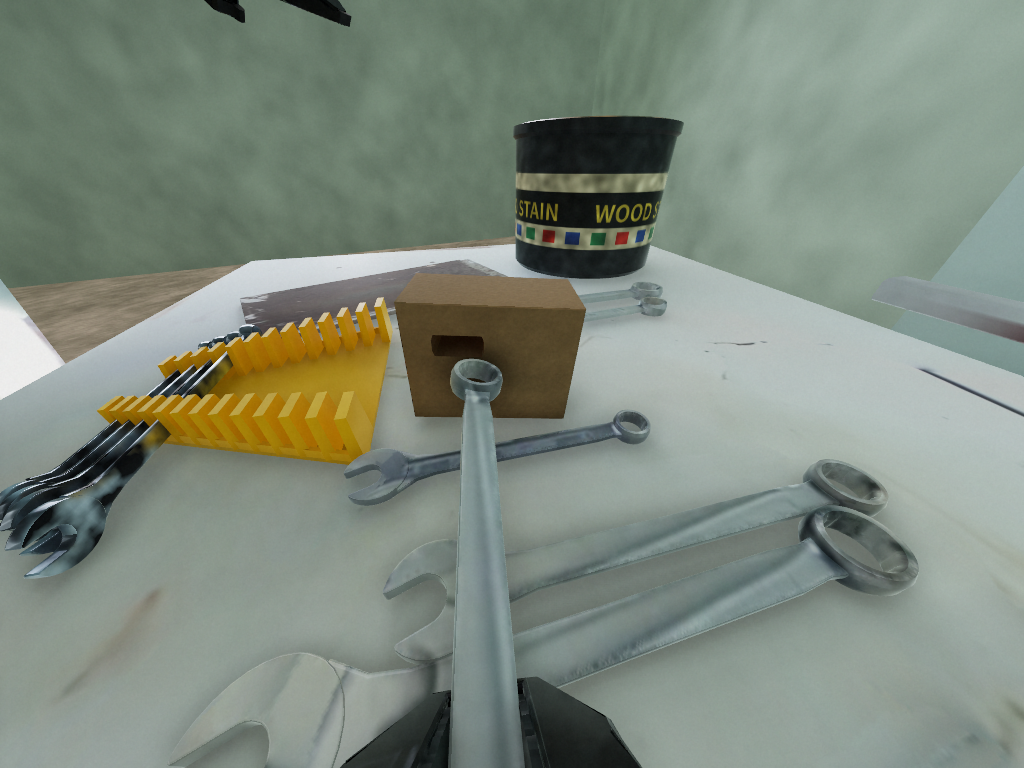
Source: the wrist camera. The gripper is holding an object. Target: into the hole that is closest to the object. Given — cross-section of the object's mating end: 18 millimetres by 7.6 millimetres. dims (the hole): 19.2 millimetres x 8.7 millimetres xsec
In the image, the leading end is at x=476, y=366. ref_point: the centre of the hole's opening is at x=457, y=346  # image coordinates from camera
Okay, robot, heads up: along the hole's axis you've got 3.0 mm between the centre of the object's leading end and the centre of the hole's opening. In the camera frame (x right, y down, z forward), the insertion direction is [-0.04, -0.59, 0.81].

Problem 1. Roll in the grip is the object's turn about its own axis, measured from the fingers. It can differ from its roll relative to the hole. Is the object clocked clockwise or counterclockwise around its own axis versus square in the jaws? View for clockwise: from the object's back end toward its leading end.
clockwise
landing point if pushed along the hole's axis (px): x=476, y=362
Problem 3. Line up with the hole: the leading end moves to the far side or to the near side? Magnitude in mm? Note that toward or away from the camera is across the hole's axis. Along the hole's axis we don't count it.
5.5 mm to the near side
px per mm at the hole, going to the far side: 2.4
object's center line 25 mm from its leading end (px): x=477, y=409
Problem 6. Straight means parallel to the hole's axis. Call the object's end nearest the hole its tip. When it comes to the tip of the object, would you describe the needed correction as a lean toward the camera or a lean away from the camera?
Toward
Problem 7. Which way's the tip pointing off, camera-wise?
Away from the camera.
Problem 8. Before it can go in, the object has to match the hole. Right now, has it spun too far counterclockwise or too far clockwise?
clockwise
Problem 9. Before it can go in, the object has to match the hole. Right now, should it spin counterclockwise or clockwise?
counterclockwise
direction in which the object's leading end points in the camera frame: [-0.11, -0.57, 0.82]
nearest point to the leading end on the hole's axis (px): x=456, y=350
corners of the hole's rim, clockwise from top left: x=430, y=334, x=483, y=336, x=483, y=357, x=432, y=356
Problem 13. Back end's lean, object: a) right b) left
a
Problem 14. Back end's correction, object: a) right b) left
b
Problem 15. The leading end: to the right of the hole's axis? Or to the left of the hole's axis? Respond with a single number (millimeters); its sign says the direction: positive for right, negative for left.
7.9
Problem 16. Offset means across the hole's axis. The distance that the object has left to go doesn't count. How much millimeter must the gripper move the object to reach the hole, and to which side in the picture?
7.9 mm to the left
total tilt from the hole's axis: 4 degrees
